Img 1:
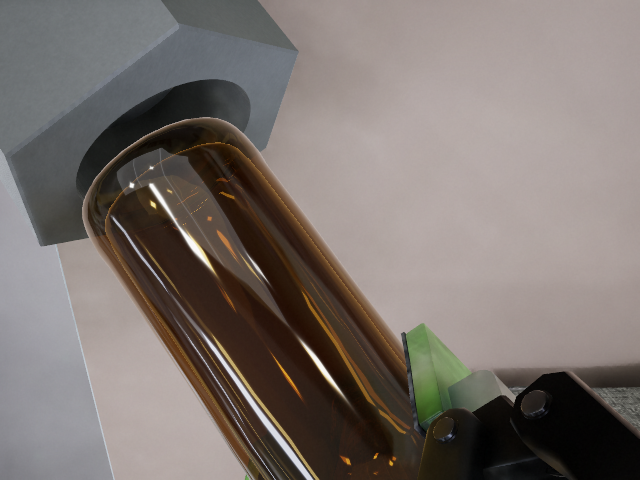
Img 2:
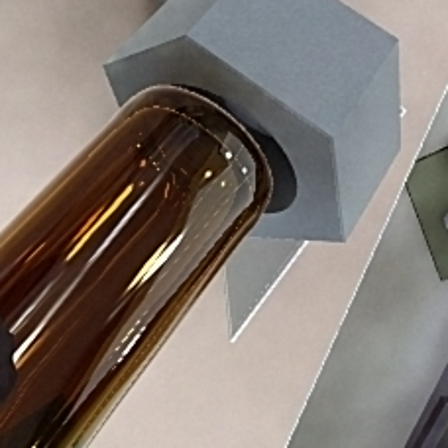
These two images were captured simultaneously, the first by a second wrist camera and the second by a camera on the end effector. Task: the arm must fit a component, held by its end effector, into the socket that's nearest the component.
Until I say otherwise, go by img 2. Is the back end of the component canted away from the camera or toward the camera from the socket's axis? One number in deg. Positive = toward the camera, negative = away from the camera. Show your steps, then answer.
Leading end at (206, 142)
50 mm back along its center line: (102, 263)
If it were straight, that would be at (107, 265)
The difference has a component of 1.5 px away from the camera
At about 1.02 px/mm, that's 1.5 / 1.02 = 1.5 mm
Its back end leans asin(1.5 / 50) = 2° that way, so its leading end points toward the camera
=> -2
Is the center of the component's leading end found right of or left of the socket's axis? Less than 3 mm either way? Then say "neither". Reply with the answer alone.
Left
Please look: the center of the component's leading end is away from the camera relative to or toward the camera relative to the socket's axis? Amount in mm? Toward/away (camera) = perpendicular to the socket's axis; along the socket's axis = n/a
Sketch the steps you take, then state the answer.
Img 2: leading end at (206, 142), socket at (217, 151)
Img 1: leading end at (159, 171), socket at (170, 151)
Let g be the gap along the axis, d the offset away from img 2's camera, and s the offset to the right in img 2
s ≈ -4.5 mm
In img 2 it looks -0.1 mm out along the axis: 0.87 g + 0.49 d + 0.01 s = -0.1
In img 1 it looks -5.8 mm across the axis (right is positive): 0.9 d + 0.43 s = -5.8
Solving: g = 2.4 mm, d = -4.3 mm
=> Toward, 4.3 mm
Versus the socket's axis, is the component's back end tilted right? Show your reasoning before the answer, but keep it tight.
Leading end at (206, 142)
50 mm back along its center line: (102, 263)
If it were straight, that would be at (107, 265)
The difference has a component of 5.5 px left
At about 3.63 px/mm, that's 5.5 / 3.63 = 1.5 mm
Its back end leans asin(1.5 / 50) = 2° that way, so its leading end points right
=> No
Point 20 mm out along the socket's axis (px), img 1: (206, 203)
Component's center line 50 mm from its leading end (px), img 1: (257, 307)
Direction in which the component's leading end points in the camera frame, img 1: [-0.59, -0.79, 0.16]
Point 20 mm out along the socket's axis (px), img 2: (182, 196)
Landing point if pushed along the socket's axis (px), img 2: (210, 137)
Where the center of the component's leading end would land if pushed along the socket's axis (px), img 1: (155, 164)
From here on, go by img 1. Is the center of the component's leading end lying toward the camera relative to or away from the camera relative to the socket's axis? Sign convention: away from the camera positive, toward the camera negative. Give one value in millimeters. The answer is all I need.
2.4
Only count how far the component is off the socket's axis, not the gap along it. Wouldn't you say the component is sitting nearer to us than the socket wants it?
No
